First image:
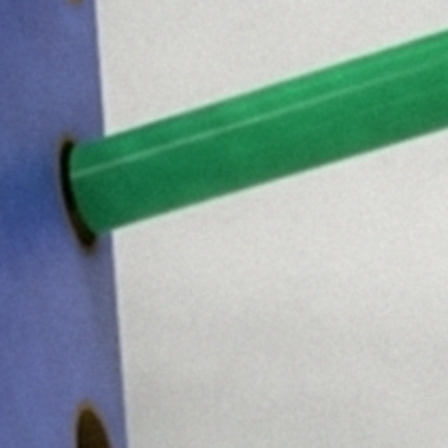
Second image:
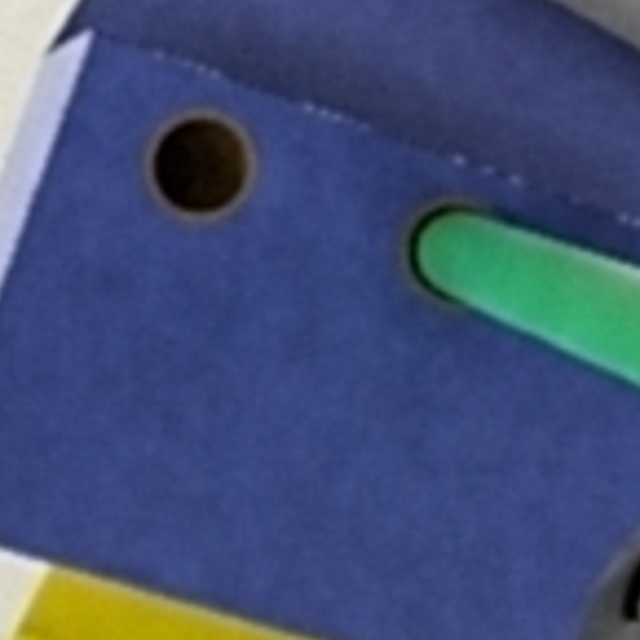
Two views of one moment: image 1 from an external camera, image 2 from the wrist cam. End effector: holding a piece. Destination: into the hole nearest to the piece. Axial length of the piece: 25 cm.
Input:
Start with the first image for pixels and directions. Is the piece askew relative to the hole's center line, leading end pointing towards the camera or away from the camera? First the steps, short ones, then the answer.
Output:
Leading end at (89, 189)
30 mm back along its center line: (397, 98)
If it were straight, that would be at (406, 114)
The difference has a component of 3.5 px towards the camera
At about 1.63 px/mm, that's 3.5 / 1.63 = 2.1 mm
Its tail end leans asin(2.1 / 30) = 4° that way, so its leading end points away from the camera
Final answer: Away

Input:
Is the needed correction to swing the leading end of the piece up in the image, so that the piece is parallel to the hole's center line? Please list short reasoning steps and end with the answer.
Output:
Leading end at (89, 189)
30 mm back along its center line: (397, 98)
If it were straight, that would be at (406, 114)
The difference has a component of 16.7 px up in the image
At about 11.42 px/mm, that's 16.7 / 11.42 = 1.5 mm
Its tail end leans asin(1.5 / 30) = 3° that way, so its leading end points down in the image
Final answer: Yes
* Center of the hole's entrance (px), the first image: (78, 194)
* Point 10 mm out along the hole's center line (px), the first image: (181, 169)
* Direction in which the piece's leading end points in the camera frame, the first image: [-0.93, 0.24, 0.28]
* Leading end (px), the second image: (460, 254)
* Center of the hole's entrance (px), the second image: (458, 253)
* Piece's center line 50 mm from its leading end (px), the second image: (600, 310)
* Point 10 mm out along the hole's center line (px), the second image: (485, 254)
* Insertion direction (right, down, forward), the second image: [-0.33, 0.12, 0.94]
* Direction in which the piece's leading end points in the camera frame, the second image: [-0.30, 0.04, 0.95]
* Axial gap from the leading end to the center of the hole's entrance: 1.1 mm
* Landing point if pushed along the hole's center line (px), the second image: (457, 254)
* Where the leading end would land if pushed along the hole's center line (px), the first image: (78, 192)
